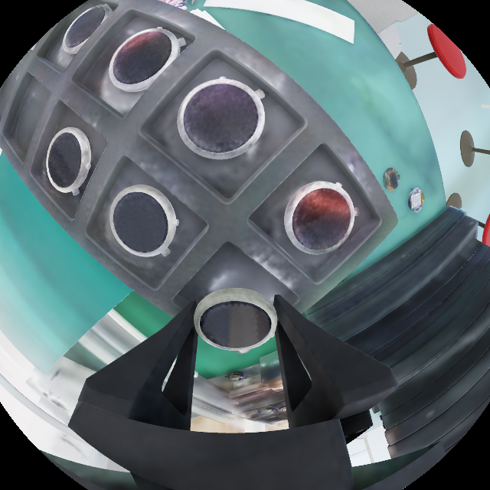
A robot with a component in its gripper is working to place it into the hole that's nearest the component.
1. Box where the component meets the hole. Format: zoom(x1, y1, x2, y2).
zoom(140, 140, 370, 370)
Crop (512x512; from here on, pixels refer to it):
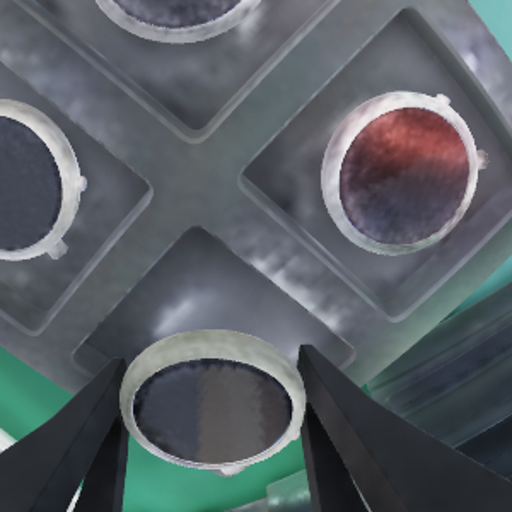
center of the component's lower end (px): (212, 395)
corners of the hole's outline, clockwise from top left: (194, 219), (361, 354), (224, 455), (65, 360)
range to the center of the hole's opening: 13.2 cm
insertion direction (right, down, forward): [-0.03, -0.41, 0.91]
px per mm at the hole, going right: 3.4
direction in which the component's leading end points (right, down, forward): [-0.03, -0.41, 0.91]
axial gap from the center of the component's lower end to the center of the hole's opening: 19.4 mm
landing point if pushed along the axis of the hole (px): (213, 348)
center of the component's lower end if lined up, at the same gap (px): (211, 409)

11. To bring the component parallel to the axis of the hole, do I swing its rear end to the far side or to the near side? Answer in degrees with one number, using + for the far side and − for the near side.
-0.4

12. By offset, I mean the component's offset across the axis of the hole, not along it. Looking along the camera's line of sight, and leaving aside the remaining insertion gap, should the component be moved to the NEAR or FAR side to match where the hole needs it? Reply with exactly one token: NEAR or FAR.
FAR
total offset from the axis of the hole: 5.1 mm
